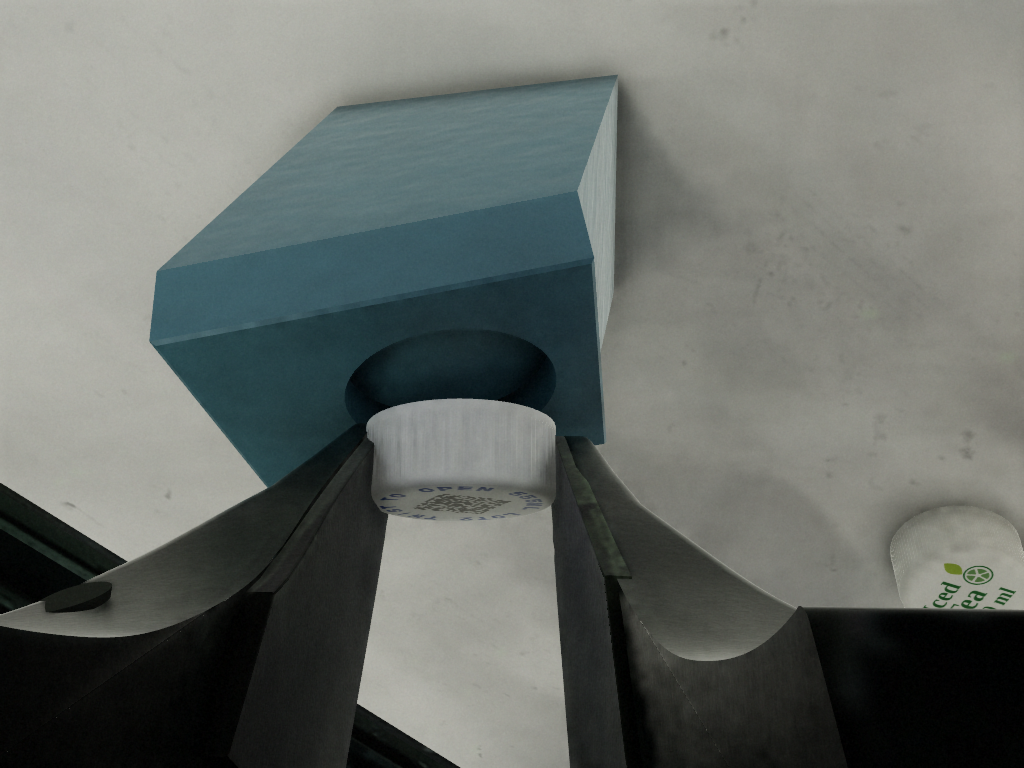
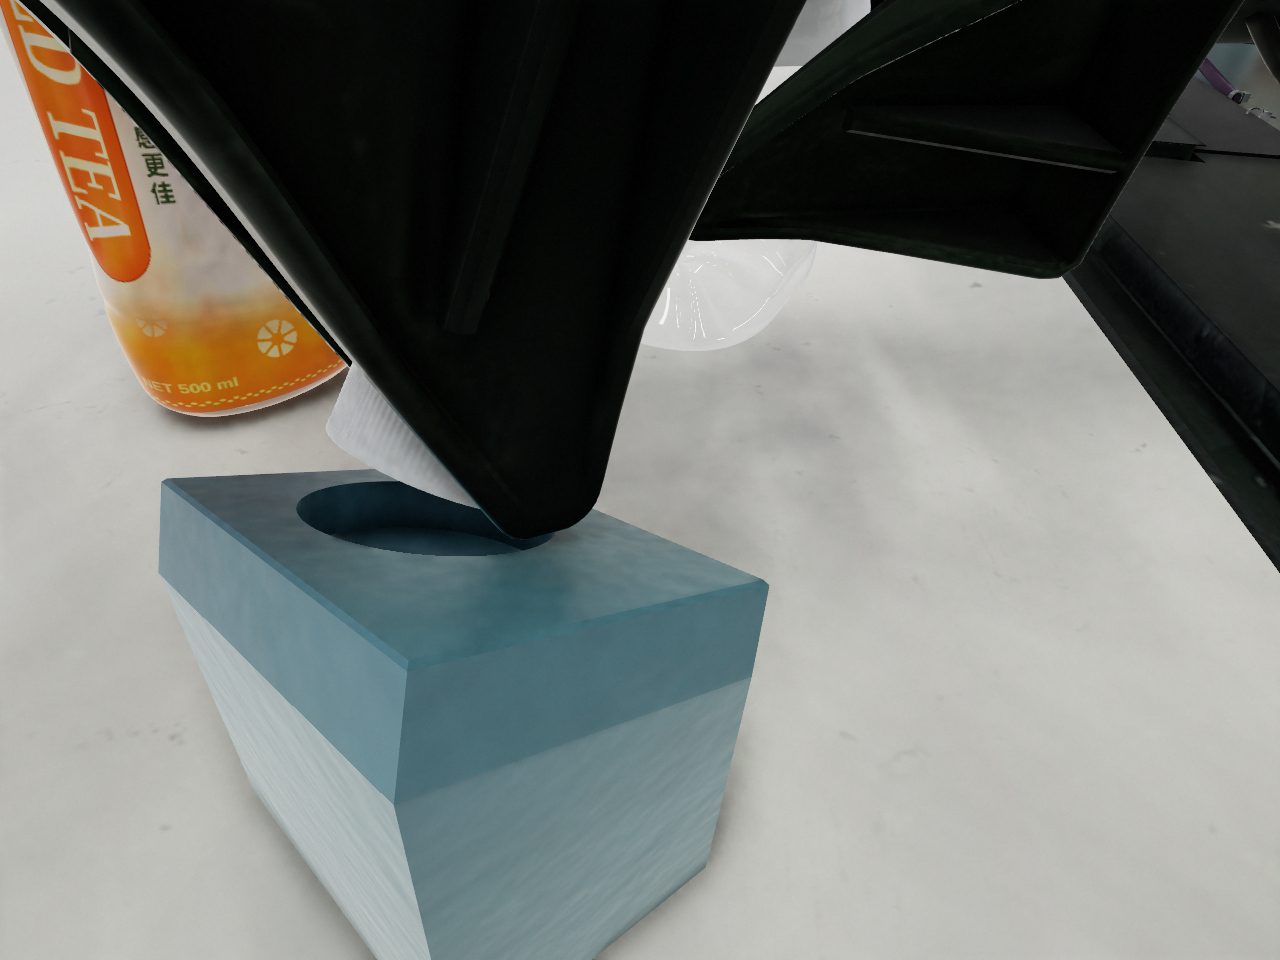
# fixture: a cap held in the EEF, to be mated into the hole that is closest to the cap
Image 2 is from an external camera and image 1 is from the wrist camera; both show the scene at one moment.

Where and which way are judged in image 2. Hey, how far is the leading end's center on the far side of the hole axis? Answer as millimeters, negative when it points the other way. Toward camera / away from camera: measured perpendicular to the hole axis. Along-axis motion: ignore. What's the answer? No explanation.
+0.9
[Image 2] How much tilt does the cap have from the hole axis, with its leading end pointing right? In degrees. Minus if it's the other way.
-16
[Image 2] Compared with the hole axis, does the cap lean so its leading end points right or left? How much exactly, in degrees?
left, 16°
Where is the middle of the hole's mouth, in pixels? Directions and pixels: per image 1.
x=452, y=393
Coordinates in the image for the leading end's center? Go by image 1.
x=461, y=428
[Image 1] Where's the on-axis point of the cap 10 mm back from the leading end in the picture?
x=461, y=489
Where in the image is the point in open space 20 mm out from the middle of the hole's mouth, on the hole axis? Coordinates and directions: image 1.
x=465, y=502
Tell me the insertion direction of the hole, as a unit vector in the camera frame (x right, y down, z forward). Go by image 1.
[-0.14, -0.83, 0.55]
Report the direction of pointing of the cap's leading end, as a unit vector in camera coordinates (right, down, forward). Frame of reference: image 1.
[-0.01, -0.94, 0.34]
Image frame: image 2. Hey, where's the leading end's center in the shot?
x=435, y=466
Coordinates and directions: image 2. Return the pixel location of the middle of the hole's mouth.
x=431, y=514
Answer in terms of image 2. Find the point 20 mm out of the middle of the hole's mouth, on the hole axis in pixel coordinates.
x=446, y=370
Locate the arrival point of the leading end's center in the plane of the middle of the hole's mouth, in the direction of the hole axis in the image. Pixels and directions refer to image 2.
x=430, y=512
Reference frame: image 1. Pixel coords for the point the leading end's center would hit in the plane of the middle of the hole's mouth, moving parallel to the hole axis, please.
x=457, y=394
